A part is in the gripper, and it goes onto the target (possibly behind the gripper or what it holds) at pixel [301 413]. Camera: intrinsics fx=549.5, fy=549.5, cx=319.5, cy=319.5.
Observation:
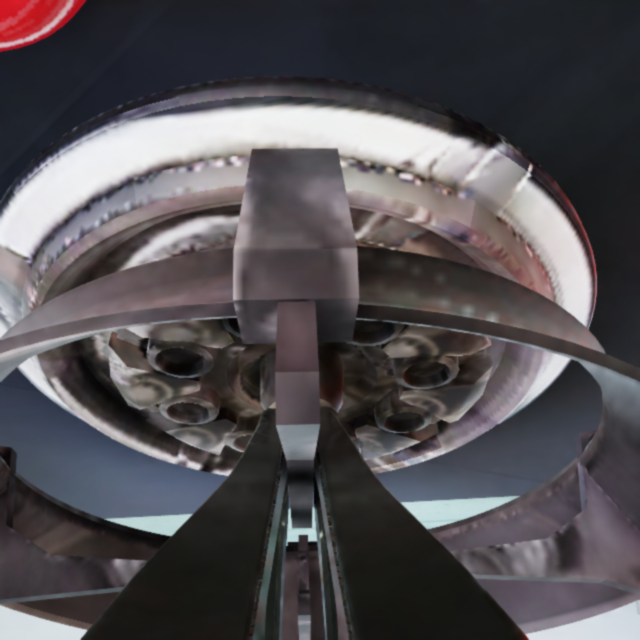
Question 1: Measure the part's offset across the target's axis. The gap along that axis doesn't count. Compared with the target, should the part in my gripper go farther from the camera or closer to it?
It should go farther from the camera.

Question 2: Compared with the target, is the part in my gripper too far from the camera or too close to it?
It's too close to the camera.

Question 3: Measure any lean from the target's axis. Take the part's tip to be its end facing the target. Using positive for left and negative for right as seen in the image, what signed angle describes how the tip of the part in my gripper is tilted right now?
1.5°
